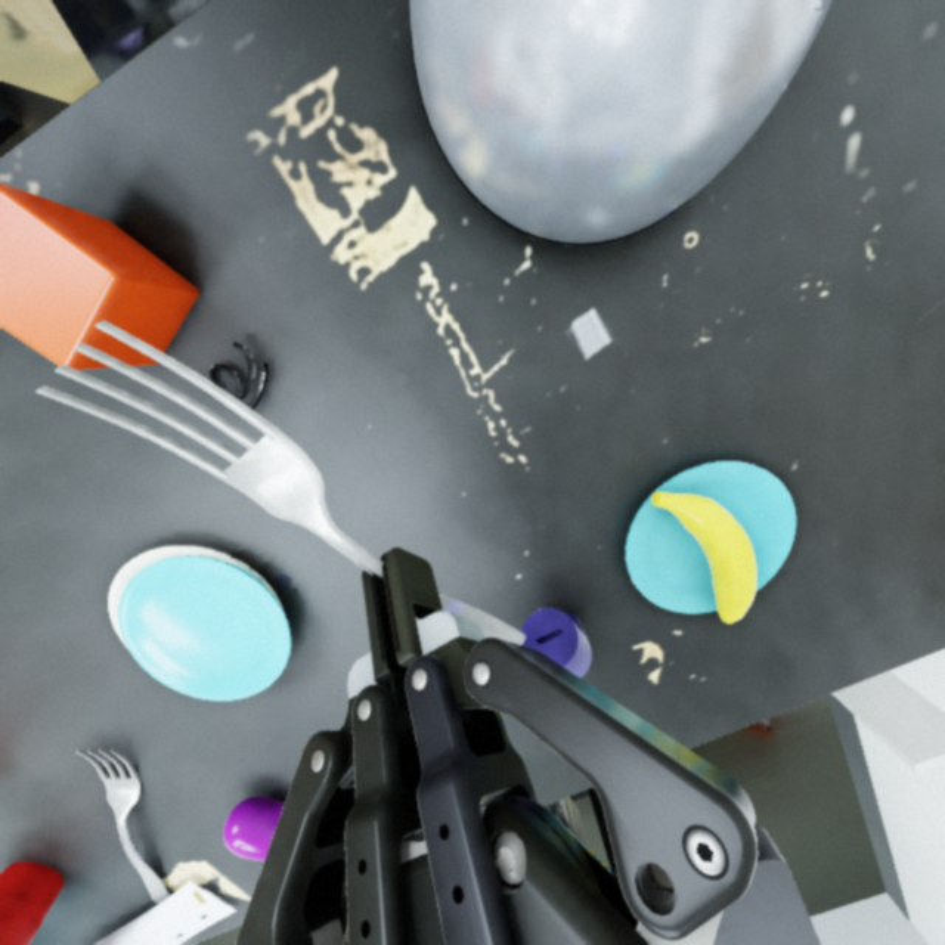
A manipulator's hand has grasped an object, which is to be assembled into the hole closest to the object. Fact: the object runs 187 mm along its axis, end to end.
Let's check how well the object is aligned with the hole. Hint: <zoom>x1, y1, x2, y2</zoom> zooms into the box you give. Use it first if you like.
<zoom>430, 550, 590, 710</zoom>
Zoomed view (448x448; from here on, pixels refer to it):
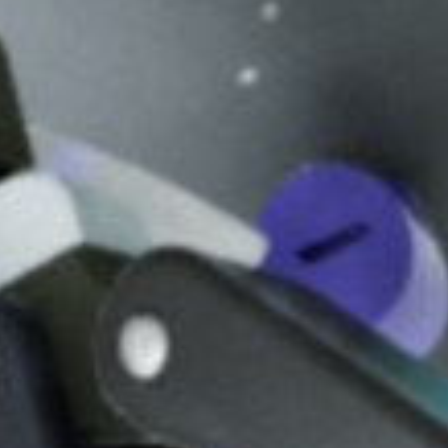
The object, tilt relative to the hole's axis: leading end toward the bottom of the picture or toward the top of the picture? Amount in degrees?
Down, 5°
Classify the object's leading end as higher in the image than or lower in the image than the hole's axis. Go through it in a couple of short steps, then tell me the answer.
Leading end at (242, 268), hole at (328, 245)
Gap along the axis ≈ 19.4 mm
Pushed straight in, it lands at (277, 292)
Its miss has a component of 40.6 px toward the bottom of the picture
Scale that way ≈ 5.65 px/mm
Offset = 40.6 / 5.65 = 7.2 mm
Answer: Lower
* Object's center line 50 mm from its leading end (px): (74, 165)
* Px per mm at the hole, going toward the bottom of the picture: 5.6
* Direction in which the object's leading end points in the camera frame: [0.57, 0.57, 0.59]
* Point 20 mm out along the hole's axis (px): (297, 217)
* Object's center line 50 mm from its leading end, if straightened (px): (125, 185)
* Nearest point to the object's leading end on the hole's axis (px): (298, 218)
